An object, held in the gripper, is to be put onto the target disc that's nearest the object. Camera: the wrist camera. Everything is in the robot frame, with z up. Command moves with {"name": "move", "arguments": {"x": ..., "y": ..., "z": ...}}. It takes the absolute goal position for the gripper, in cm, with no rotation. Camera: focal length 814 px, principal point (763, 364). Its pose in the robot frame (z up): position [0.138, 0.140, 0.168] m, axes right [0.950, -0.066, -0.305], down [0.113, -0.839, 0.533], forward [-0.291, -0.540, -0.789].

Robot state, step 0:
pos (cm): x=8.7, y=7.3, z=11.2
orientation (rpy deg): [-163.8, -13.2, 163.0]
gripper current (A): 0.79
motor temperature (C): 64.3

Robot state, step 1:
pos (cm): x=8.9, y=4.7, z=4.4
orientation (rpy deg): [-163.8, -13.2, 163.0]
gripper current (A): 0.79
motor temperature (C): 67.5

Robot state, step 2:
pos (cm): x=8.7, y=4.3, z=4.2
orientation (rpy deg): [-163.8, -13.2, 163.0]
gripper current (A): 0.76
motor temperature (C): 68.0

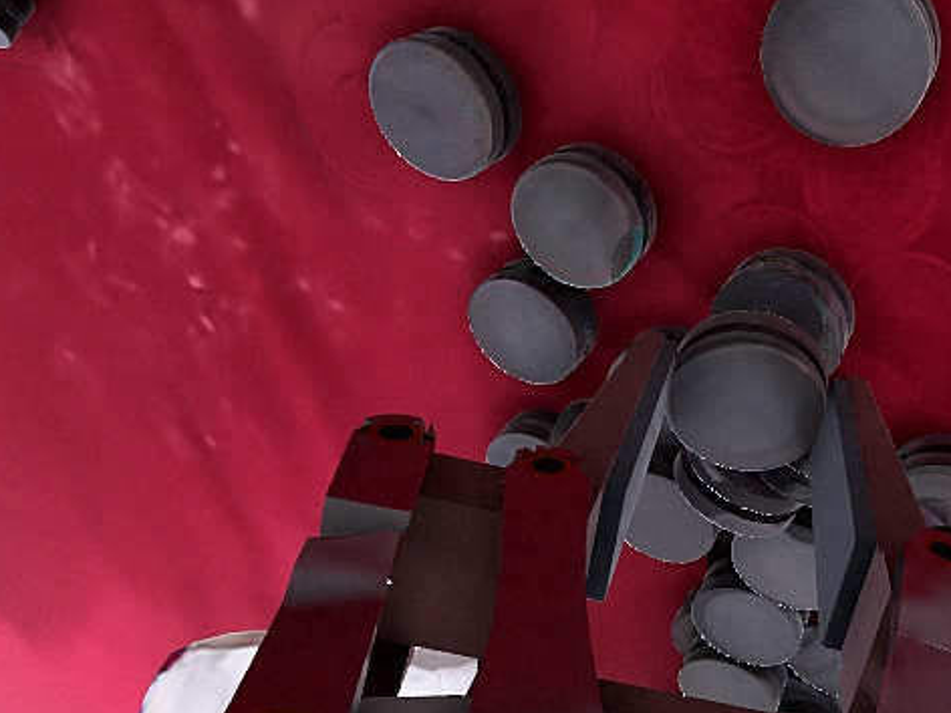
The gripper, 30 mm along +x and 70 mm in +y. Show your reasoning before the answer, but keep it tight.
Now at x=8.7, y=4.3, z=4.2
Move by x=3.0, y=7.0, z=0.0
x: 8.7 + 3.0 = 11.7
y: 4.3 + 7.0 = 11.3
z: 4.2 + 0.0 = 4.2
So: {"name": "move", "arguments": {"x": 11.7, "y": 11.3, "z": 4.2}}
